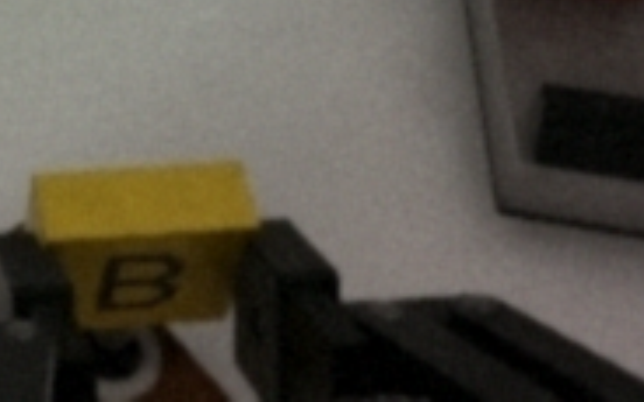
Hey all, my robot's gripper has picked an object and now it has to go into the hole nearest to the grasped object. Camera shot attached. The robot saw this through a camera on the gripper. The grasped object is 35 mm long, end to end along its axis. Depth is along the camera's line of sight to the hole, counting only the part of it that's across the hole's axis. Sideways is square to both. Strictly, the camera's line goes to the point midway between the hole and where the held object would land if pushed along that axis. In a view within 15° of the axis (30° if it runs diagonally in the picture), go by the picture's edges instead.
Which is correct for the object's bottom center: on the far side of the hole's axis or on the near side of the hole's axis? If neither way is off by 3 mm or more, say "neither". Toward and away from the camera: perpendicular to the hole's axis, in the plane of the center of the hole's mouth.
neither
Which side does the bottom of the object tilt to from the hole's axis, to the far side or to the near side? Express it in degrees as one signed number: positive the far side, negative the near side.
4.1
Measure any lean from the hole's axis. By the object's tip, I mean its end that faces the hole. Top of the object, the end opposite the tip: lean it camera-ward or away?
Away
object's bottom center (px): [110, 333]
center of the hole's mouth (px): [109, 351]
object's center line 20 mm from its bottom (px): [129, 260]
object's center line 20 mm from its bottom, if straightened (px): [130, 250]
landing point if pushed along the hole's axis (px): [109, 338]
